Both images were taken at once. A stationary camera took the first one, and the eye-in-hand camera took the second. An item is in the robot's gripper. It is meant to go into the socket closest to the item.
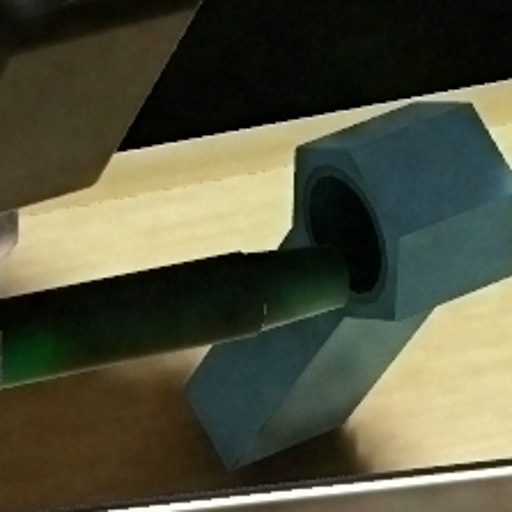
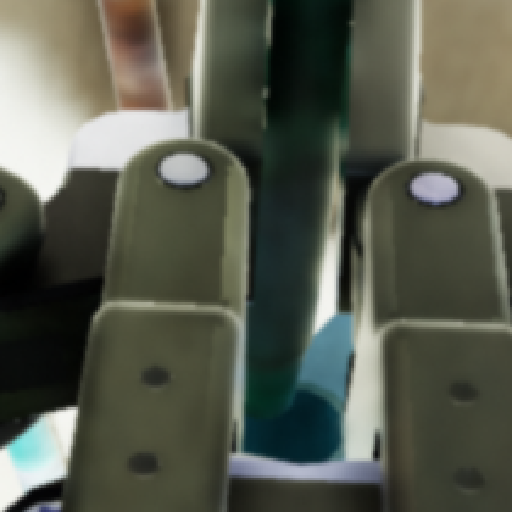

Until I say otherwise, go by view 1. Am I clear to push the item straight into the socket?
No. Tilt the item's tail end 9 deg down in the image and 4 deg closer to the camera, pivoting on its leading end. Shift the item 5 mm up in the image. Then push it straight in.

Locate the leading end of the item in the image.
(335, 275)

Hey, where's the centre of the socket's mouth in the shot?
(344, 234)

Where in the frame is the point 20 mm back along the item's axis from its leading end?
(204, 301)

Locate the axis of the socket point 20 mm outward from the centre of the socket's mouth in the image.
(224, 281)

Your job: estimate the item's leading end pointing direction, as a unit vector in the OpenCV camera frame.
[0.88, -0.17, 0.43]

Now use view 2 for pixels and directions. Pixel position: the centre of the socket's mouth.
(282, 431)

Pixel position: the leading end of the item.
(262, 395)

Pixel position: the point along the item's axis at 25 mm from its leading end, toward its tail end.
(276, 273)

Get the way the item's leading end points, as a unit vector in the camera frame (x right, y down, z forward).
[-0.12, 0.66, 0.74]

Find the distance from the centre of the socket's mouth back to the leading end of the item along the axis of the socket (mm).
4

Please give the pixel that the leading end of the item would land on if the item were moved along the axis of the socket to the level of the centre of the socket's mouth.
(264, 412)

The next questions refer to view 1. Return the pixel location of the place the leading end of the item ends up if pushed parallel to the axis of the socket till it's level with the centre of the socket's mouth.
(356, 266)

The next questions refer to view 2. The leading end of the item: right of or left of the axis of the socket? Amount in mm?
2 mm left

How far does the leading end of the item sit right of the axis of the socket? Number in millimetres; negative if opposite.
-2
